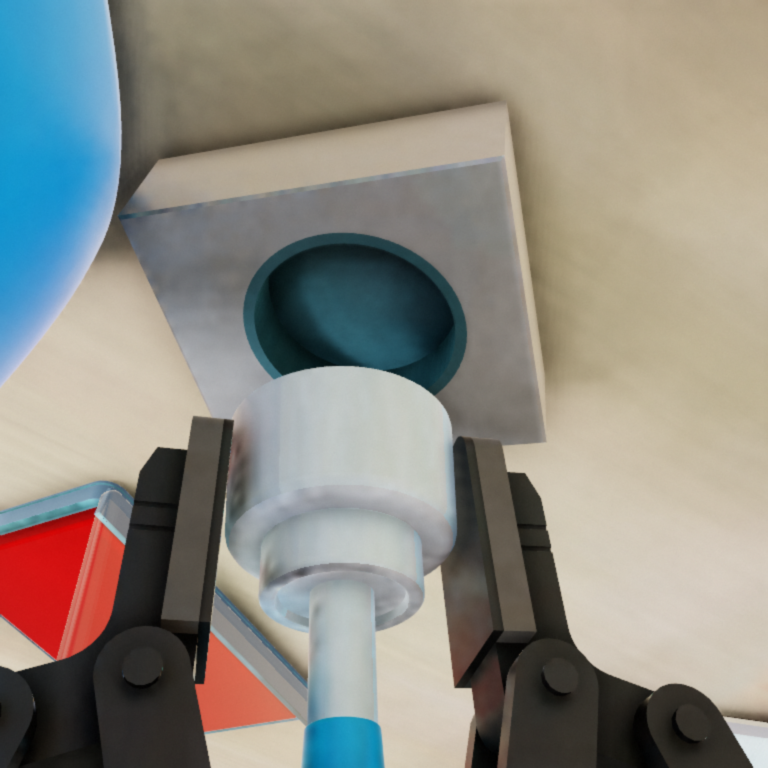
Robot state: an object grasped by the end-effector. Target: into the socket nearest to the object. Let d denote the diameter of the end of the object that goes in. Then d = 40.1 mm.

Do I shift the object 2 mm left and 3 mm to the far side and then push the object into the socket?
Not yet. That move goes the wrong way. Tilt the object's rear end 11° left and 8° to the near side, pivoting on its leading end. Shift the object 2 mm left and 3 mm to the near side. Then slide it straight in.

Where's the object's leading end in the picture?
[341, 436]

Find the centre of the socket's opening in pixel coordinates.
[353, 331]

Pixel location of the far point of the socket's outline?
[336, 404]

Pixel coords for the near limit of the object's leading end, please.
[362, 365]

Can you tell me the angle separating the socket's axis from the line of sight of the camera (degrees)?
38

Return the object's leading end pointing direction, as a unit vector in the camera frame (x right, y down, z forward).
[-0.04, -0.77, 0.64]

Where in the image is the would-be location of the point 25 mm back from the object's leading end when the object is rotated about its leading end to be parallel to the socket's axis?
[316, 544]

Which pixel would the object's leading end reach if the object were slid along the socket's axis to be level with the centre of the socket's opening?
[362, 344]

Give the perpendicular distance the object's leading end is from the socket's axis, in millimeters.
4
